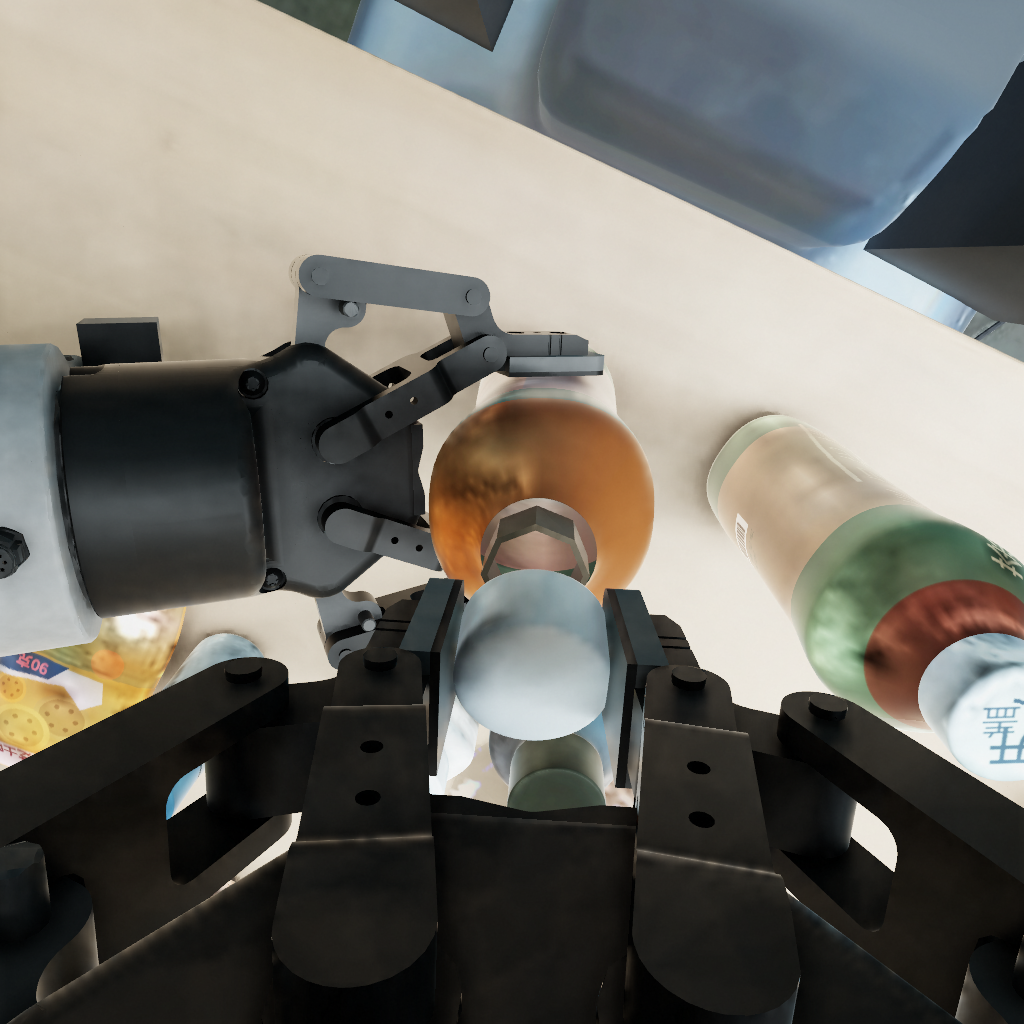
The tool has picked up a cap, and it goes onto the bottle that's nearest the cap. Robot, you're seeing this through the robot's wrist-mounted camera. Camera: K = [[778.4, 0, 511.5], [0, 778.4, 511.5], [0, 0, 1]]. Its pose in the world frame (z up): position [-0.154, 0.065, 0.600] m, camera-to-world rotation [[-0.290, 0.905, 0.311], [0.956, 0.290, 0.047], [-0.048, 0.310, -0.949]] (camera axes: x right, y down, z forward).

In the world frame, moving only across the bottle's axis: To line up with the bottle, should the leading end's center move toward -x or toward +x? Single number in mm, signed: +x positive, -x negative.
-3.3
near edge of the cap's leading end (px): (537, 566)
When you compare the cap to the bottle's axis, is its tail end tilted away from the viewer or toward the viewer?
away
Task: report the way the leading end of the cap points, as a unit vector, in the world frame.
[-0.20, -0.06, -0.98]
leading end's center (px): (534, 627)
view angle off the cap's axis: 39 deg
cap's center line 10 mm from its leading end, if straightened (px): (532, 650)
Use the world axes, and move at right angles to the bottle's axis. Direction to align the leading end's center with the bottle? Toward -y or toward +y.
-y
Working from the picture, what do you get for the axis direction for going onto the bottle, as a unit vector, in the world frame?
[0.00, 0.00, -1.00]
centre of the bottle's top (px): (535, 575)
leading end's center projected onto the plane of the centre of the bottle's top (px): (535, 589)
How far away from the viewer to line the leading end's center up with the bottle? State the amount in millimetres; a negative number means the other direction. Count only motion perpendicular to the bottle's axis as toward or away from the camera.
-3.5
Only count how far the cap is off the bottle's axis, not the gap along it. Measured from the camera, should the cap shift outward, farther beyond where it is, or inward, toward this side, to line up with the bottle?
Inward
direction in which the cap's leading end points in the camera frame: [0.04, -0.50, 0.86]
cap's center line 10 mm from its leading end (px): (533, 660)
